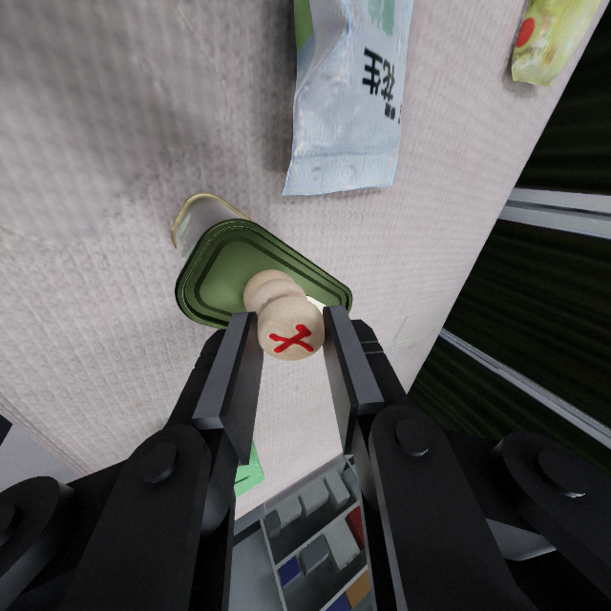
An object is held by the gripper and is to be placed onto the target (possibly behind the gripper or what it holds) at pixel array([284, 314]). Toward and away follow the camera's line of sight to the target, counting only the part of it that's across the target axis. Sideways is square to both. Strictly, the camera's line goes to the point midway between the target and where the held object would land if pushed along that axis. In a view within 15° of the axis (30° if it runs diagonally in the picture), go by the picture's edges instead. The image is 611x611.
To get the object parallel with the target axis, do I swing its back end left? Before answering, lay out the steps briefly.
Leading end at (291, 321)
10 mm back along its center line: (291, 339)
If it were straight, that would be at (303, 336)
The difference has a component of 10.7 px left
At about 2.91 px/mm, that's 10.7 / 2.91 = 3.7 mm
Its back end leans asin(3.7 / 10) = 22° that way, so its leading end points right
Answer: No
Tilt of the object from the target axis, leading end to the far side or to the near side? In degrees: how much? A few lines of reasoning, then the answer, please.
Leading end at (291, 321)
10 mm back along its center line: (291, 339)
If it were straight, that would be at (303, 336)
The difference has a component of 3.7 px to the near side
At about 1.91 px/mm, that's 3.7 / 1.91 = 1.9 mm
Its back end leans asin(1.9 / 10) = 11° that way, so its leading end points to the far side
Answer: Far side, 11 degrees
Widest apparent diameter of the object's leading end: 62 px
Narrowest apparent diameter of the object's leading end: 49 px
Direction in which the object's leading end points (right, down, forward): [-0.07, -0.56, 0.83]
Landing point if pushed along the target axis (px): (285, 313)
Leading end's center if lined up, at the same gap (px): (290, 322)
